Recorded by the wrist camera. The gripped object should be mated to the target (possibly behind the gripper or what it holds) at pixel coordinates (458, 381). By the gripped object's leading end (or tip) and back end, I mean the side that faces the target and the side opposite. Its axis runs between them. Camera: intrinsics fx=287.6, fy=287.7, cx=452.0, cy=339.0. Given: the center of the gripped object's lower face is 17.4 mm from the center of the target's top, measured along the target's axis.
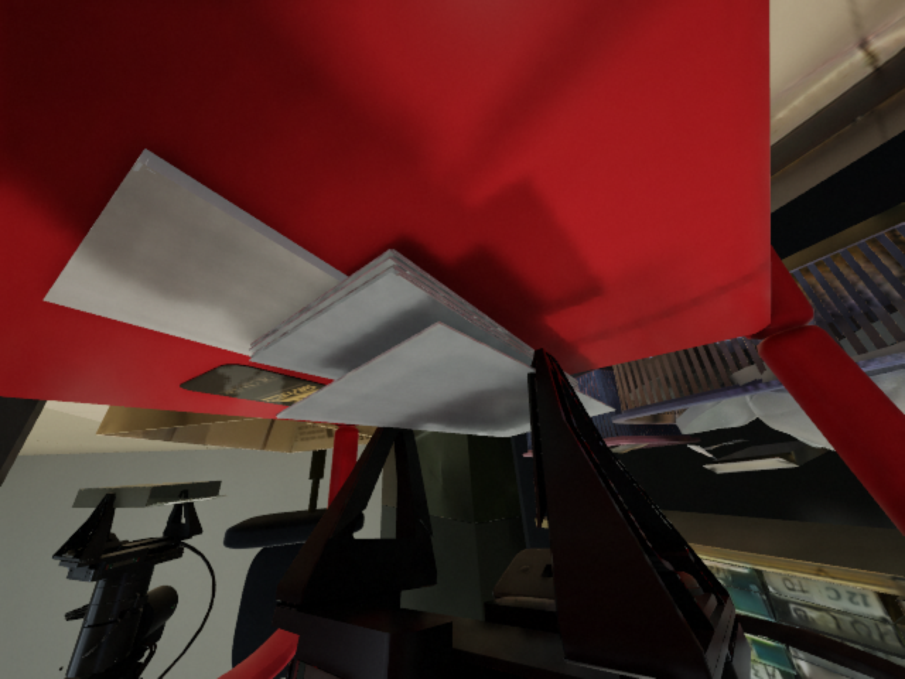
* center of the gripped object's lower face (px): (493, 411)
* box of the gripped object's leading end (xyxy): [275, 320, 615, 435]
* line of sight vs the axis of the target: 73 degrees
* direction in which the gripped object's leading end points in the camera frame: [-0.13, -0.88, 0.46]
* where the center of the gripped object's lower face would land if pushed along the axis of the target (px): (489, 379)

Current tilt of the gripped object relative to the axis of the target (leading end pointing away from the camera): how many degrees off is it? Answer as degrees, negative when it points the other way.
2

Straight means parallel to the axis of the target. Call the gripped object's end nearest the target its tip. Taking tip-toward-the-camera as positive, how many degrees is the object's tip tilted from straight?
-2 degrees

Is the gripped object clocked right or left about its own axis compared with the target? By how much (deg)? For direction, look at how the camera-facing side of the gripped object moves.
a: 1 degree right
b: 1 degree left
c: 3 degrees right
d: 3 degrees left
d

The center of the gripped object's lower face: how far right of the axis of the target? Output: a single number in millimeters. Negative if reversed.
17.1

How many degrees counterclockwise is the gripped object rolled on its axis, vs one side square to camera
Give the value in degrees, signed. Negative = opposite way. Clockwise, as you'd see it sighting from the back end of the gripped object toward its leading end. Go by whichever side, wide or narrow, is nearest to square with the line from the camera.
30

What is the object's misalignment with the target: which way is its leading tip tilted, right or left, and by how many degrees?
Left, 4 degrees

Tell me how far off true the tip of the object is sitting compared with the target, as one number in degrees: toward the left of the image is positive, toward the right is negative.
4°
